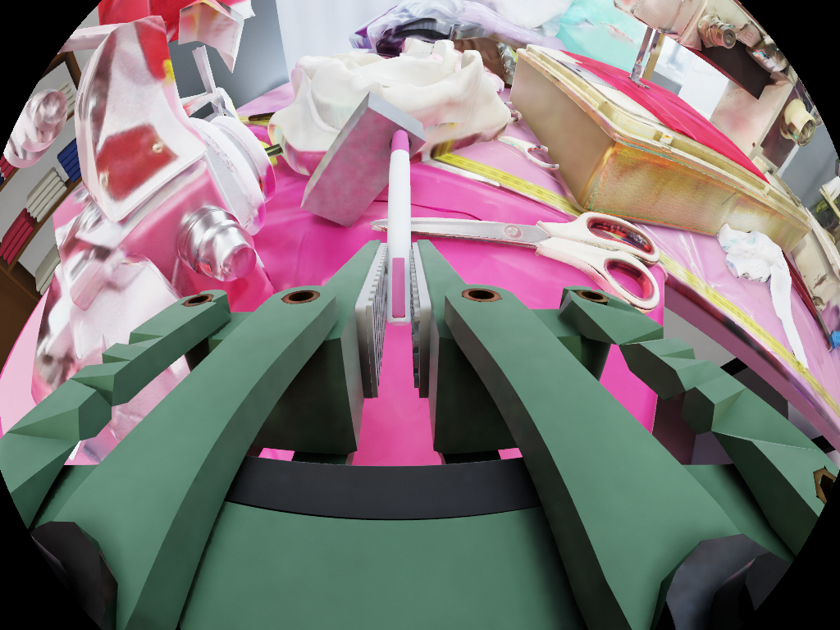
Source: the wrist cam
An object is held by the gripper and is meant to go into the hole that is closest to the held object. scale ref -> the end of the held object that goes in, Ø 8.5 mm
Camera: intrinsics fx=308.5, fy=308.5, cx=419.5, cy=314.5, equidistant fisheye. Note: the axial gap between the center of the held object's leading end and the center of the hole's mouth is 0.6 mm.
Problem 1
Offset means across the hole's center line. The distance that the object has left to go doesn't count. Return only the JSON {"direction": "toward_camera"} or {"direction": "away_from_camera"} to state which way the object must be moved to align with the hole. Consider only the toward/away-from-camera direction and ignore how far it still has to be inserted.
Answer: {"direction": "away_from_camera"}
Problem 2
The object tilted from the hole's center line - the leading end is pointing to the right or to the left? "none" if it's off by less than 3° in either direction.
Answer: right
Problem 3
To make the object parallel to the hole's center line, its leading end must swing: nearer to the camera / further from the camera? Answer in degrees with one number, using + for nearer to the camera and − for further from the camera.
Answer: -14
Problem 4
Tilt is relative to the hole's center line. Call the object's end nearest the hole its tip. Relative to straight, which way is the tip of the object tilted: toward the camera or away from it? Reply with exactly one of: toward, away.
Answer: toward
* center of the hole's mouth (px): (400, 144)
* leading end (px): (400, 132)
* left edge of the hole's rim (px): (390, 145)
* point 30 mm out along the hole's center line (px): (403, 176)
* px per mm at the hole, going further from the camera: 1.6
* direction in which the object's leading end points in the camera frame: [-0.02, -0.96, 0.26]
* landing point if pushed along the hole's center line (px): (400, 132)
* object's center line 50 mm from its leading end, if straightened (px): (406, 192)
